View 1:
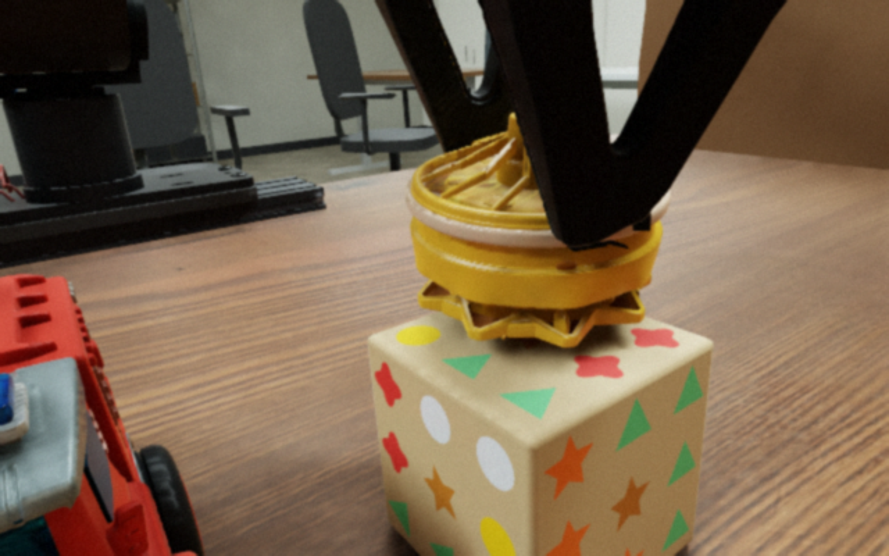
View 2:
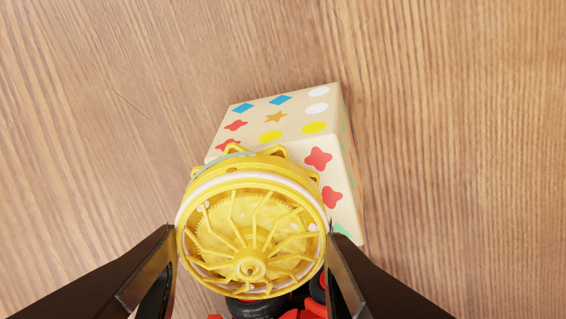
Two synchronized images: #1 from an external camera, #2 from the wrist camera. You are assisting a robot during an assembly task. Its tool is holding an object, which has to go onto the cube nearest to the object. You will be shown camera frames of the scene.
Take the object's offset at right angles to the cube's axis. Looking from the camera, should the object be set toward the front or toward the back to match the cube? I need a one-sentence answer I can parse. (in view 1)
It should be set toward the front.

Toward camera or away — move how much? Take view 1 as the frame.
12.0 mm toward the camera.

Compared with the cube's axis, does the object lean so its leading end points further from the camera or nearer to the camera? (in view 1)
Further

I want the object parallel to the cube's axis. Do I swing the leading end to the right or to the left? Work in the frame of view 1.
Right

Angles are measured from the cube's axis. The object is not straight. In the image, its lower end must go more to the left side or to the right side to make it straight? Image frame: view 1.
right

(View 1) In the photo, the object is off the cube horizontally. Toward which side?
The left side

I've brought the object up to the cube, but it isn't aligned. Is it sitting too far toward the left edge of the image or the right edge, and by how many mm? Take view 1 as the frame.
The left edge, 0.6 mm

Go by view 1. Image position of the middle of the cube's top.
[533, 335]

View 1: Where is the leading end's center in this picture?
[531, 284]

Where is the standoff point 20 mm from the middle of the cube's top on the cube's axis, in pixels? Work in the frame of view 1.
[534, 239]

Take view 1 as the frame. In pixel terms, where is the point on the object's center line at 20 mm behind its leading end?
[534, 196]

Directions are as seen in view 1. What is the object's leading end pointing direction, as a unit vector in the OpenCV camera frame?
[0.03, 0.89, 0.45]

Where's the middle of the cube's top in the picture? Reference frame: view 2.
[286, 205]

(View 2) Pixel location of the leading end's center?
[254, 200]

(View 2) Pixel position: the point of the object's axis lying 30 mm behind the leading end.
[251, 255]

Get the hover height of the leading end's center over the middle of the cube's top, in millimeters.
6.2 mm

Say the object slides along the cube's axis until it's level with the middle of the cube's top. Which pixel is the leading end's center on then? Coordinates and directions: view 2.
[257, 191]

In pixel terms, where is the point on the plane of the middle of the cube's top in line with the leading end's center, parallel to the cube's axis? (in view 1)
[531, 311]
